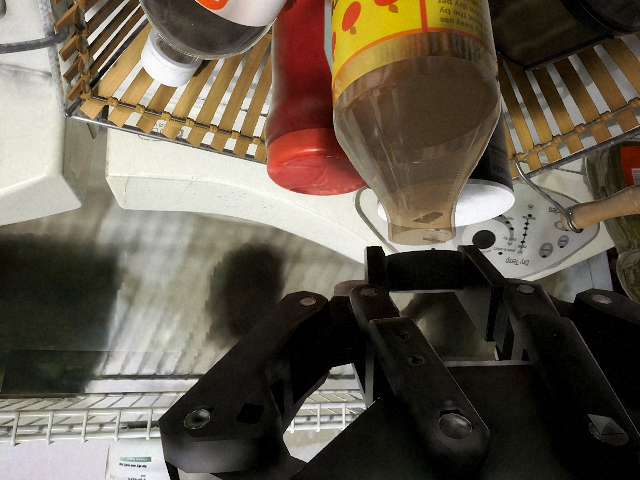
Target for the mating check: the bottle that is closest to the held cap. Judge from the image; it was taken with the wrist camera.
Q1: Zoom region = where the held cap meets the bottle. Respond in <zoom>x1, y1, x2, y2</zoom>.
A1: <zoom>370, 220, 480, 330</zoom>
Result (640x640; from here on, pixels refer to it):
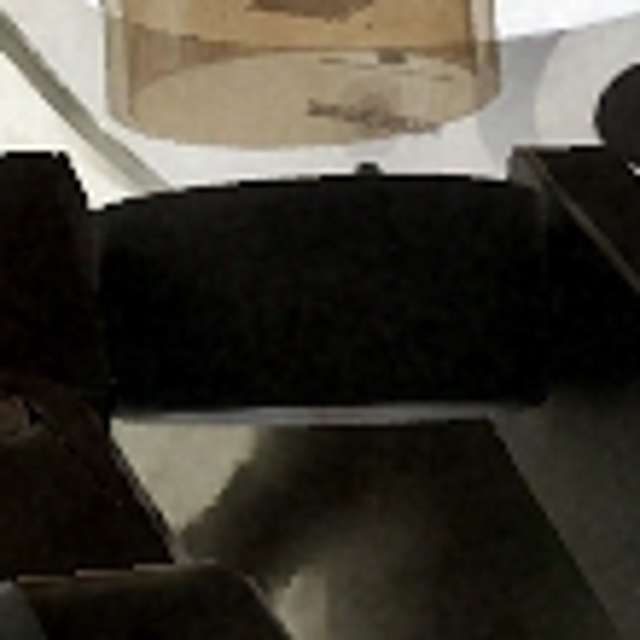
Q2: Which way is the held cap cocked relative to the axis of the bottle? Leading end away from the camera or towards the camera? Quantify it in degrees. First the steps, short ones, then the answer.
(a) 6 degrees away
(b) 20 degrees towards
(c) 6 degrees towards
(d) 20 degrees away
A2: If it were straight, the held cap would be seen about 77° from end-on
It's seen about 83° from end-on
Its tail end leans 83 - 77 = 6° away from the camera, so its leading end points towards the camera
So: c
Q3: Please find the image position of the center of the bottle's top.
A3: [302, 102]
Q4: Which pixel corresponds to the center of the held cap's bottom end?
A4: [305, 206]
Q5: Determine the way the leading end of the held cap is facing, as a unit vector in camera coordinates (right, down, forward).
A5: [-0.02, -0.98, 0.18]
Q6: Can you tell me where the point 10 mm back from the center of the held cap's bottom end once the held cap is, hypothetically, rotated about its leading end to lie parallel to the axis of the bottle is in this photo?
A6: [313, 353]
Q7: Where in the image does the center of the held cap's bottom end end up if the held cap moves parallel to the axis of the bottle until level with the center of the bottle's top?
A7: [300, 100]
